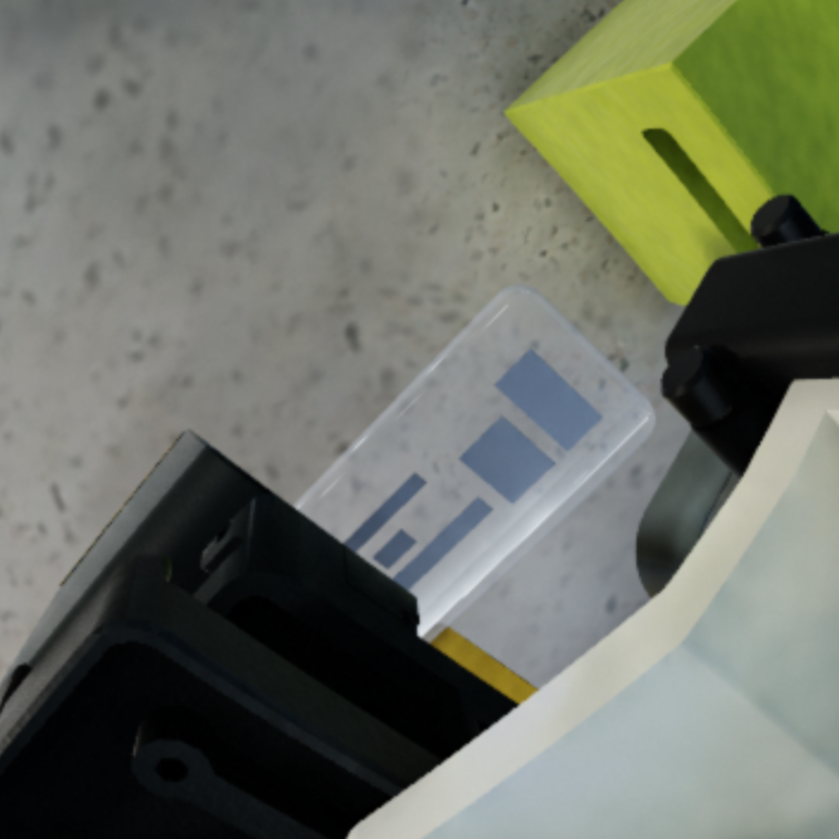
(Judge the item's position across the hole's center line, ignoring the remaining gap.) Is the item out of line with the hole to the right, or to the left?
left

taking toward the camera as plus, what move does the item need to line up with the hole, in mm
+5.9 mm

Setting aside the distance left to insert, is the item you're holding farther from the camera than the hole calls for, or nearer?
Farther

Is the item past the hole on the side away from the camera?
Yes

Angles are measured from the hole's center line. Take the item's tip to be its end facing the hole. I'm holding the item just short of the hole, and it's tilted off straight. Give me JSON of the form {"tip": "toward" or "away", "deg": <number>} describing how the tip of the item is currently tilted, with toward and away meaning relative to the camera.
{"tip": "toward", "deg": 10}

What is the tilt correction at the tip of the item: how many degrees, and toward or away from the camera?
10° away from the camera
